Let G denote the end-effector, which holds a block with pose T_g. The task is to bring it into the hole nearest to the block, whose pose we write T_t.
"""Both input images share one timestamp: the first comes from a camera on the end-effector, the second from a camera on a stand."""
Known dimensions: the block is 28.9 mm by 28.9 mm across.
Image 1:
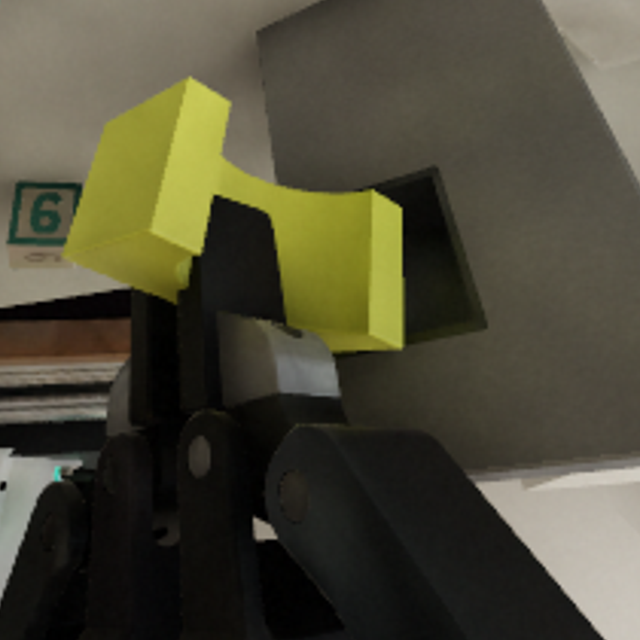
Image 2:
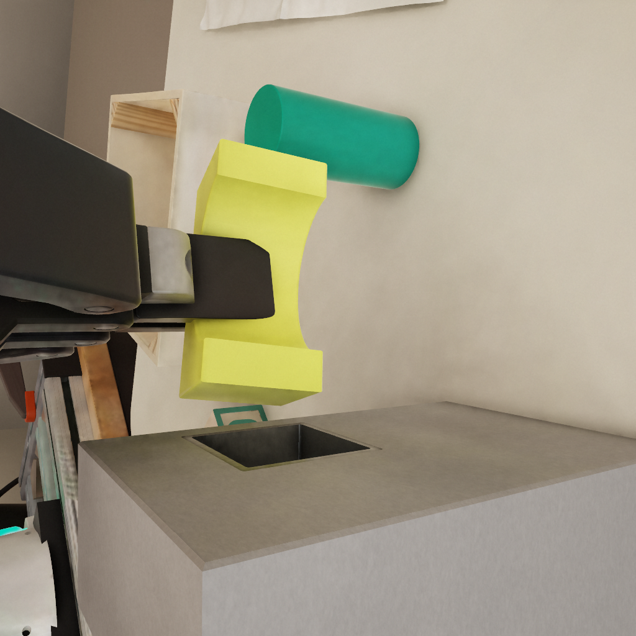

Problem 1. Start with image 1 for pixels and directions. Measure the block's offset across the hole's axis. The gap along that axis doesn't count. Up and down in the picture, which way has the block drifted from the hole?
Down

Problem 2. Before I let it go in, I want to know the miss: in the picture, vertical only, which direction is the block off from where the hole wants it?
Down

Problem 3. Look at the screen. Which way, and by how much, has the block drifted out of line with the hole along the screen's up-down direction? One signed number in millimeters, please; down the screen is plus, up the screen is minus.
+8.1 mm

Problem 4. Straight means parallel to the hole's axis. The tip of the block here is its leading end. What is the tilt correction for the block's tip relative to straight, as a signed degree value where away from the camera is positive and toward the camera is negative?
+17°

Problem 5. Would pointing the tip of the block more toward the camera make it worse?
Yes

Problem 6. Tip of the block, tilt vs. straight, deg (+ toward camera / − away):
17°

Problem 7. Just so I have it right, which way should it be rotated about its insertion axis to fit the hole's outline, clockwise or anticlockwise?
Anticlockwise

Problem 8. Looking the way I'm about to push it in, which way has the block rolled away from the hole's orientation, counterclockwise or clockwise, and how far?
Clockwise, 11°.

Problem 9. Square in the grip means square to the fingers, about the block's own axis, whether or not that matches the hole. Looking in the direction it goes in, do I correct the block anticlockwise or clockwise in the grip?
anticlockwise

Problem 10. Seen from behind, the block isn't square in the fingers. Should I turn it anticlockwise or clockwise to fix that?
anticlockwise

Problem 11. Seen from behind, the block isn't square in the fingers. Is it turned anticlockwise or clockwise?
clockwise
